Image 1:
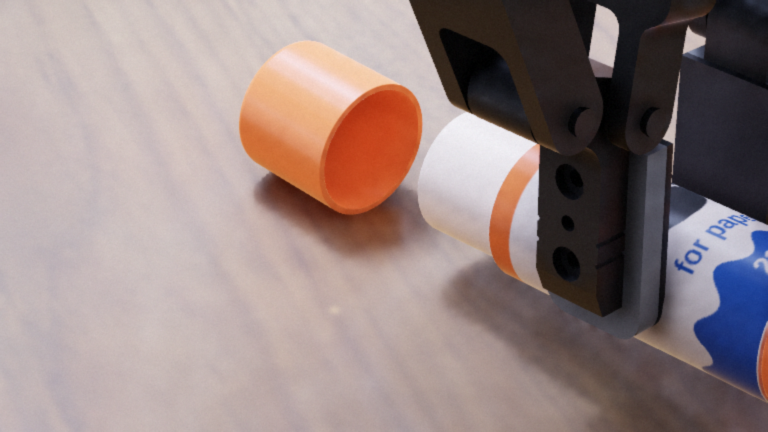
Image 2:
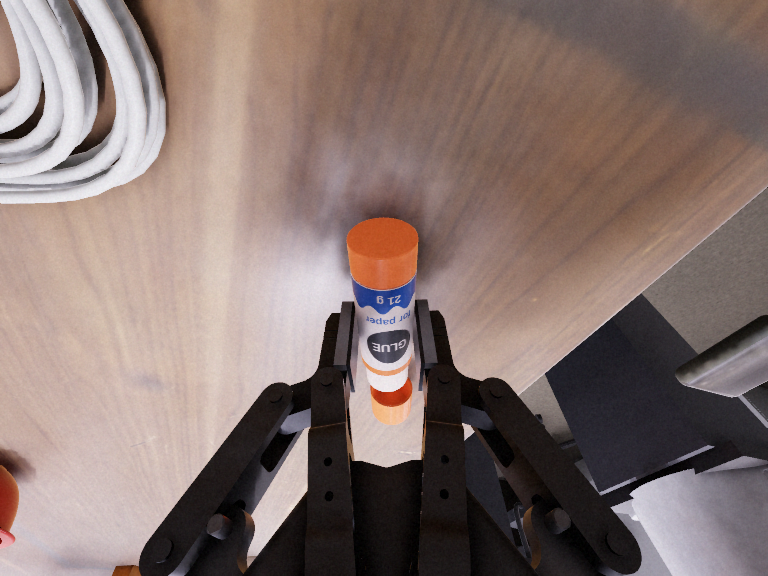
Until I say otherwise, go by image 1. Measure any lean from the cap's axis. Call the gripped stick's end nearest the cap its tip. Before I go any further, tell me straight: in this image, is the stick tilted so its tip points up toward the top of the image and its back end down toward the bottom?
No
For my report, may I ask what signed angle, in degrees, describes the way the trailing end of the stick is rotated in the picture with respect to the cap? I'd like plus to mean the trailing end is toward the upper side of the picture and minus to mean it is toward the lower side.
+3°
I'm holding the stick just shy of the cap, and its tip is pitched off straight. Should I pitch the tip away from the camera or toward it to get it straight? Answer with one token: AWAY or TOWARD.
TOWARD
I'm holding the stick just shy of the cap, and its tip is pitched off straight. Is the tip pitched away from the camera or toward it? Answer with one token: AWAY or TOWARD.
AWAY
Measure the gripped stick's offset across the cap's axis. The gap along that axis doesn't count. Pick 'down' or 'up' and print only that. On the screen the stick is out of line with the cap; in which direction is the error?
up
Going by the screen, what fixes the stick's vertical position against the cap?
Bring it lower
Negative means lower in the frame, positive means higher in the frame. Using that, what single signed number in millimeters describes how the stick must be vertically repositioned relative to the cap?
-5.1 mm
